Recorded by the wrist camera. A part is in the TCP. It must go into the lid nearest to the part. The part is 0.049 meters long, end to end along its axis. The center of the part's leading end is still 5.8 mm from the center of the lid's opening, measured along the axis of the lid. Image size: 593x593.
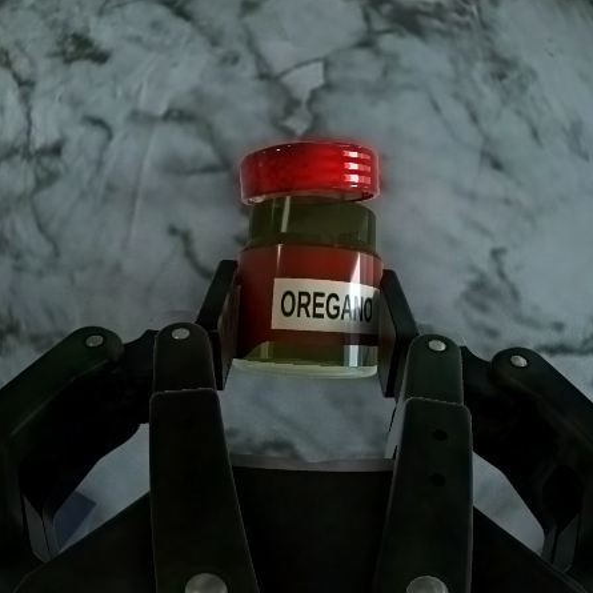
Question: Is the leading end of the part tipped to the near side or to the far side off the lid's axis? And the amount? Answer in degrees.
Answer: Far side, 13°
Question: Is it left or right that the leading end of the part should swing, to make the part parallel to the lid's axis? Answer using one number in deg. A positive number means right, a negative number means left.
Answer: -6
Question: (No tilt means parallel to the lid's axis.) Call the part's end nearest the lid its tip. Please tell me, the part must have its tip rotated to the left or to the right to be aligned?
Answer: To the left.
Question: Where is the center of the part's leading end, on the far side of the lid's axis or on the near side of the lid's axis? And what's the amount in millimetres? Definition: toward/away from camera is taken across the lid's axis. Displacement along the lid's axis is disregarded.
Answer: Unclear from this view: probably between 7.0 mm to the near side and 6.0 mm to the far side. A closer look or another angle would help.
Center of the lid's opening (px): (310, 199)
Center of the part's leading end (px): (312, 217)
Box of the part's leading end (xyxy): [250, 195, 375, 234]
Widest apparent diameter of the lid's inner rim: 128 px
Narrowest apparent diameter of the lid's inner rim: 17 px
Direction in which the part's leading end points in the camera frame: [0.04, -0.97, 0.23]
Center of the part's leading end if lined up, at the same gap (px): (311, 217)
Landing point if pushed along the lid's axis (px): (311, 199)
